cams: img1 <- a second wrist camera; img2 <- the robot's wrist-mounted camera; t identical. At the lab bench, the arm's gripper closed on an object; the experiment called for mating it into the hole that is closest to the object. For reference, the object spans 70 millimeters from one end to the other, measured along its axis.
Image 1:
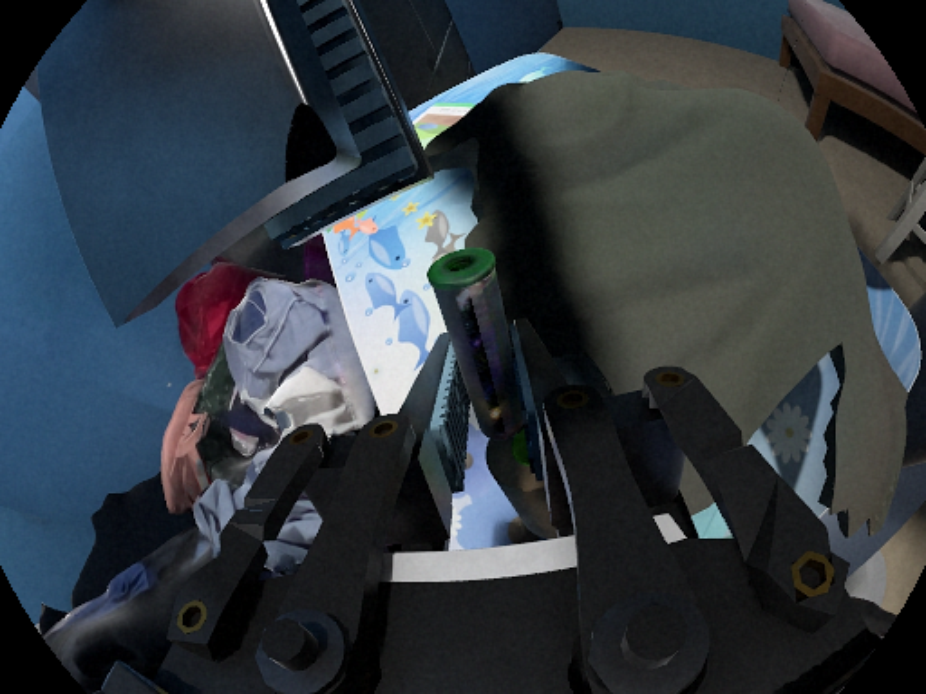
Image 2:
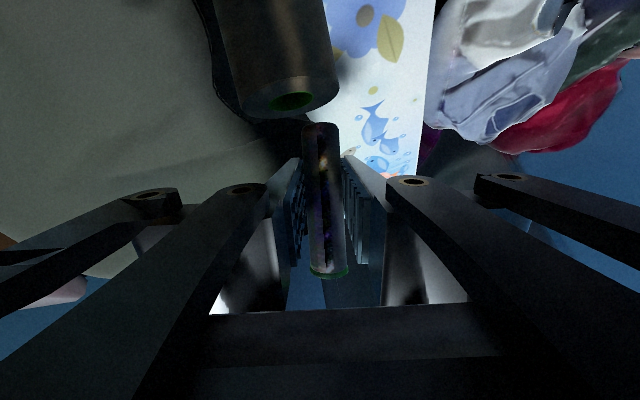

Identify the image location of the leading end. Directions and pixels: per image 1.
(501, 422)
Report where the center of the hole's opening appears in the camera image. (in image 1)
(535, 443)
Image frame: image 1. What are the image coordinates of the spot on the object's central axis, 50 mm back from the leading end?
(477, 321)
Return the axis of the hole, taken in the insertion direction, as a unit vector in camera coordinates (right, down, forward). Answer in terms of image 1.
[0.38, 0.75, 0.54]
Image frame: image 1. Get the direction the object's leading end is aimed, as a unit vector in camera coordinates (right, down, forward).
[0.22, 0.75, 0.62]
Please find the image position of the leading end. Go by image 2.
(319, 127)
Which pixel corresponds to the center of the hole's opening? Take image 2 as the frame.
(291, 102)
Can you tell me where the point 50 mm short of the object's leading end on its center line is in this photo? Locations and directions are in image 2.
(325, 232)
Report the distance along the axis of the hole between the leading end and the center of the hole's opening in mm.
12.2 mm
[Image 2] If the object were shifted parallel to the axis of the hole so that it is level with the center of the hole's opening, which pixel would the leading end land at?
(313, 100)
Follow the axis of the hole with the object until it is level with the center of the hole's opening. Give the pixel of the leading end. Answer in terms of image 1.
(510, 440)
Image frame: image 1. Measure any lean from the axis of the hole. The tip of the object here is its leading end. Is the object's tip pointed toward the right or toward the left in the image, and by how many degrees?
Toward the left, 9°
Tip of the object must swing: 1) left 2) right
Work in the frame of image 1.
2
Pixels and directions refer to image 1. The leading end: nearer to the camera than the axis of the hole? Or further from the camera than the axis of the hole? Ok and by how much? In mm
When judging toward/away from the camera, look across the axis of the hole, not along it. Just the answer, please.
Further, 6.8 mm
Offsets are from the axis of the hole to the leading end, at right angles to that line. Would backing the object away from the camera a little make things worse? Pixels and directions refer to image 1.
Yes
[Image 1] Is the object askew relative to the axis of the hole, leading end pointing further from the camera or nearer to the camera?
Further
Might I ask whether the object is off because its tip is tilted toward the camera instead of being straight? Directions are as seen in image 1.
No
